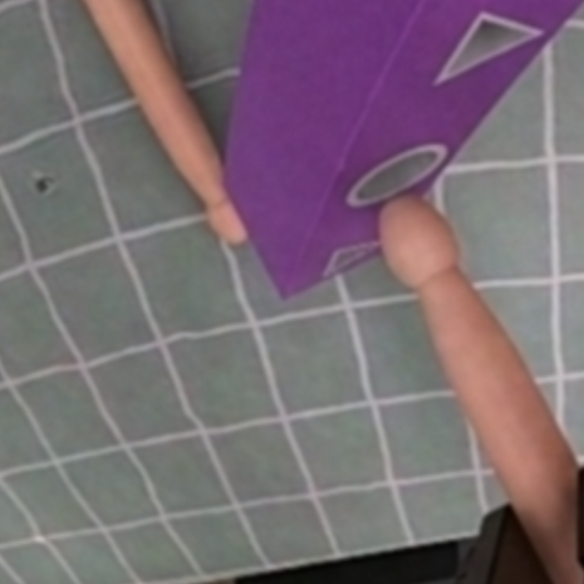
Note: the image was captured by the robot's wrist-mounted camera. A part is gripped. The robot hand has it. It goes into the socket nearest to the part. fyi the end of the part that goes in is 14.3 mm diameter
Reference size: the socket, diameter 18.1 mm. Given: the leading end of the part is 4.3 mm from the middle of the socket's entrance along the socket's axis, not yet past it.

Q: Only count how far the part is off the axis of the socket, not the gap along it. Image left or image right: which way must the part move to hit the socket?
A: Image right
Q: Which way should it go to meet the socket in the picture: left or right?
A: Right
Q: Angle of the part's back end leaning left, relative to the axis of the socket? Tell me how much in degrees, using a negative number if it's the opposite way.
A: 1
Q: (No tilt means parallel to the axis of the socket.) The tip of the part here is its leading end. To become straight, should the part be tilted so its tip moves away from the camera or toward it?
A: It should be tilted so its tip moves toward the camera.
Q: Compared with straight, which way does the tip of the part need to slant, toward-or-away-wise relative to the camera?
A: Toward the camera
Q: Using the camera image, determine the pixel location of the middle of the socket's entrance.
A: [397, 175]
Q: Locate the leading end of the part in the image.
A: [395, 199]
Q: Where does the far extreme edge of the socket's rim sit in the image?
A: [402, 186]
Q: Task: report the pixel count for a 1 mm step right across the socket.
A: 5.1
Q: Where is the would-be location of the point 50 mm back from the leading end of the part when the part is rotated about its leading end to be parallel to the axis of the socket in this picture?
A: [515, 416]
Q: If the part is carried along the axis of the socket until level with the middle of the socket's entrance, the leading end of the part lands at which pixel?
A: [385, 181]
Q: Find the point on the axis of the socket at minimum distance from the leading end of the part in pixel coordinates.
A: [406, 193]
